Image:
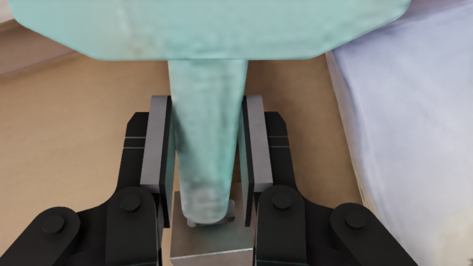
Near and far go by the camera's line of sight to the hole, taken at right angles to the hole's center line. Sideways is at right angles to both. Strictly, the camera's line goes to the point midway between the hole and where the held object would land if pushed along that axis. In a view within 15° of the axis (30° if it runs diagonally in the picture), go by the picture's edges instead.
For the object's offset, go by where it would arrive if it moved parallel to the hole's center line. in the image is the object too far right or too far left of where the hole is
too far left
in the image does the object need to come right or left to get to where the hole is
right
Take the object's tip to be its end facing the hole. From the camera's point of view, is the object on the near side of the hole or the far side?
The near side.
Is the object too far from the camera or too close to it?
Too close to the camera, by 3 mm.
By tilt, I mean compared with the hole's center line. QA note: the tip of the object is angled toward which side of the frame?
Left
